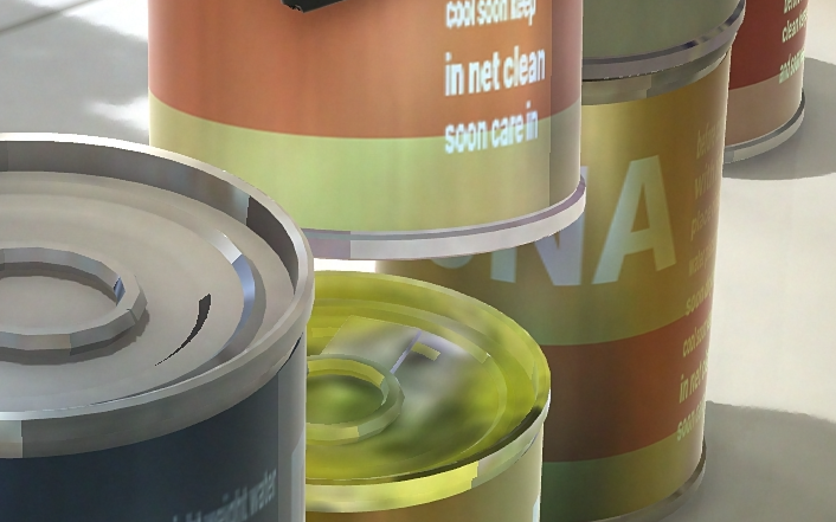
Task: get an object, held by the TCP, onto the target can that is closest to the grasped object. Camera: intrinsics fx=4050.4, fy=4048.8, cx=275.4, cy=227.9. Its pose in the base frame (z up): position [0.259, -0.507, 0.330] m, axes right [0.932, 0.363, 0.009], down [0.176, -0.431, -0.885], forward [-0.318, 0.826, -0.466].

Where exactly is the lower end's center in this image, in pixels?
(364, 200)
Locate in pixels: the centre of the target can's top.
(334, 370)
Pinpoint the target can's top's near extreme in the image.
(332, 484)
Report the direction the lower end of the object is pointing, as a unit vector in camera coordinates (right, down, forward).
[-0.01, 0.96, 0.27]
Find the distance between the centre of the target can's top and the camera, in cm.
50.4 cm
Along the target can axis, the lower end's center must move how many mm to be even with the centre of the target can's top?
23.7 mm
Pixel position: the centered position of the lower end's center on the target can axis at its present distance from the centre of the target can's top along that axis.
(337, 201)
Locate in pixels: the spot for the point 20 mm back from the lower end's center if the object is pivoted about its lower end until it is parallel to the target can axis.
(367, 51)
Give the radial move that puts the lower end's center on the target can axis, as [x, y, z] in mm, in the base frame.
[-2.8, -1.5, 0.0]
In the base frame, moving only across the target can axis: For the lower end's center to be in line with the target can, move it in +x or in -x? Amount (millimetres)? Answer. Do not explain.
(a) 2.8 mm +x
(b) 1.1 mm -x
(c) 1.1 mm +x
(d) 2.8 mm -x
d
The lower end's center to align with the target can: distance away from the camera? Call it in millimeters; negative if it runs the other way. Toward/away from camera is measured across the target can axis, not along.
-0.5
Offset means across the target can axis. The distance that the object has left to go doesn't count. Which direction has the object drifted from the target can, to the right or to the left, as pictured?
It has drifted to the right.
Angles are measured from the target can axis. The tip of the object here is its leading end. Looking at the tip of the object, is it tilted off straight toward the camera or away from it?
Toward
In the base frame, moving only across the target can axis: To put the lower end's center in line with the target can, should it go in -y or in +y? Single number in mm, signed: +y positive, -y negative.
-1.5
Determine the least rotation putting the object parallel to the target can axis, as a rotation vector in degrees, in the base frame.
[11, 4, 0]
